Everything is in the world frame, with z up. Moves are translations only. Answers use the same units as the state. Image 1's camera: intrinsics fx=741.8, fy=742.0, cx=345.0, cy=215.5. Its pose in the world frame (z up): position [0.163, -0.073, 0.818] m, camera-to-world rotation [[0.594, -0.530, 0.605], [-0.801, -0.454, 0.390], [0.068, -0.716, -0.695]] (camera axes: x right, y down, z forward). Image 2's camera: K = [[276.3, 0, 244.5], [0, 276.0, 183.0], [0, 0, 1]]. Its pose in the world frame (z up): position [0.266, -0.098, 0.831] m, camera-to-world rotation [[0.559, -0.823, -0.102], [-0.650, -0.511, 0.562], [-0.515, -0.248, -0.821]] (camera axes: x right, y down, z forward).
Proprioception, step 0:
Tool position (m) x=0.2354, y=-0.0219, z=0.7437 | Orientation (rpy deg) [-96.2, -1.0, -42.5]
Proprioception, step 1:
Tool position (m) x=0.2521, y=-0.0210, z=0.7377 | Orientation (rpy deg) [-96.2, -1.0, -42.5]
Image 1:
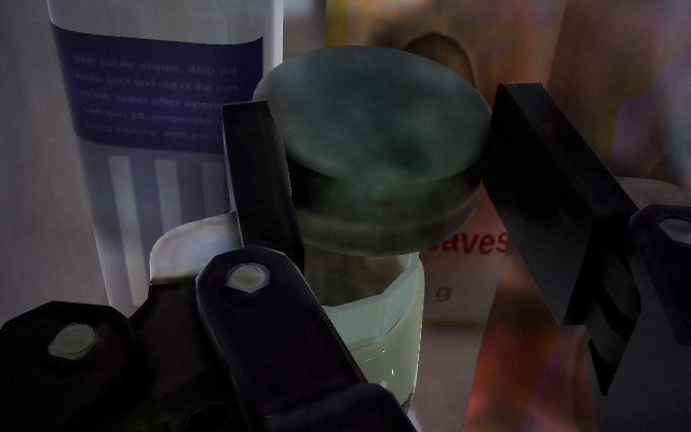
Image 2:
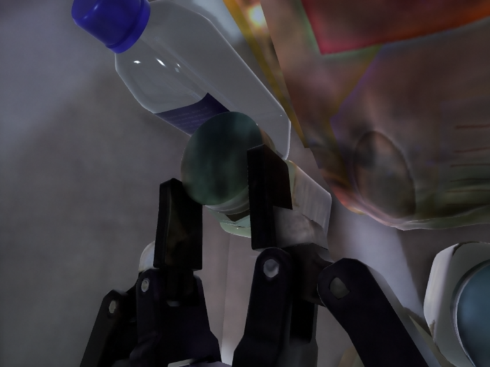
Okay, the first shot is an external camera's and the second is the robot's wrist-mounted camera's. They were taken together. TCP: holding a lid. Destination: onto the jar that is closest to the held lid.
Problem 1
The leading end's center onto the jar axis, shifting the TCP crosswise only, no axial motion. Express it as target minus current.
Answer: x=-0.0092, y=0.0022, z=0.0000
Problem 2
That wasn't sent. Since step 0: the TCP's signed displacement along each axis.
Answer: x=0.0167, y=0.0009, z=-0.0060
